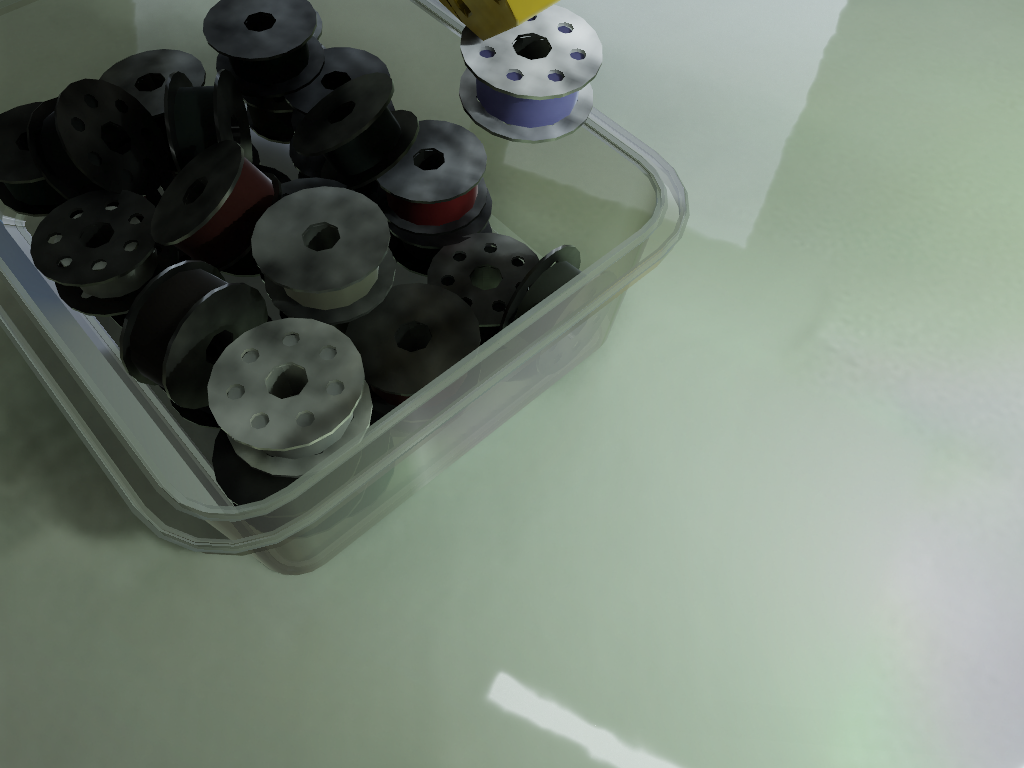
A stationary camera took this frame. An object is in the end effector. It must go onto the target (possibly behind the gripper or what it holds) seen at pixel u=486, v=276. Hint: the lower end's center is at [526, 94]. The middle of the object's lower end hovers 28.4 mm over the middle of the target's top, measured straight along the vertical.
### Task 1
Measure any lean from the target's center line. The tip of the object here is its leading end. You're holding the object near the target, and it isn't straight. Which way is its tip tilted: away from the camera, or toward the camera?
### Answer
away
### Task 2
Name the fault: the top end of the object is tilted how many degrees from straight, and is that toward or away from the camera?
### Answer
3 degrees toward the camera
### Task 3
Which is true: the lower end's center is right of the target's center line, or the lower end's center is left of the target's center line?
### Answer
Right
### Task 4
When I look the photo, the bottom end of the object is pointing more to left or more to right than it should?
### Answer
left
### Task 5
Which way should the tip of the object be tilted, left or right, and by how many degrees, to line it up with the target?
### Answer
Right, 3 degrees
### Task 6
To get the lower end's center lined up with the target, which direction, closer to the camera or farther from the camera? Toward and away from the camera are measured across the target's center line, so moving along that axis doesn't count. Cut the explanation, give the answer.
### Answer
Closer
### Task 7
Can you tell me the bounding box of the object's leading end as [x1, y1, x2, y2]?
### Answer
[459, 49, 592, 143]
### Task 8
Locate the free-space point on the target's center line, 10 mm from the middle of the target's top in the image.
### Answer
[485, 238]
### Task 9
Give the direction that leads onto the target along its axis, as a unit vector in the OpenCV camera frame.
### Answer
[-0.02, 0.52, 0.85]
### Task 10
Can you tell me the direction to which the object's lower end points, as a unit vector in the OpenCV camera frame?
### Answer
[-0.08, 0.48, 0.87]
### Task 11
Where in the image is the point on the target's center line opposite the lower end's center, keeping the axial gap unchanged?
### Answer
[484, 153]
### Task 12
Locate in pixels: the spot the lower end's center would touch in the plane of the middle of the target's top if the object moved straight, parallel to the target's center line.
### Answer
[520, 221]
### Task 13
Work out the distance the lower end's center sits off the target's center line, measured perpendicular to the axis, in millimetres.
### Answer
14.7
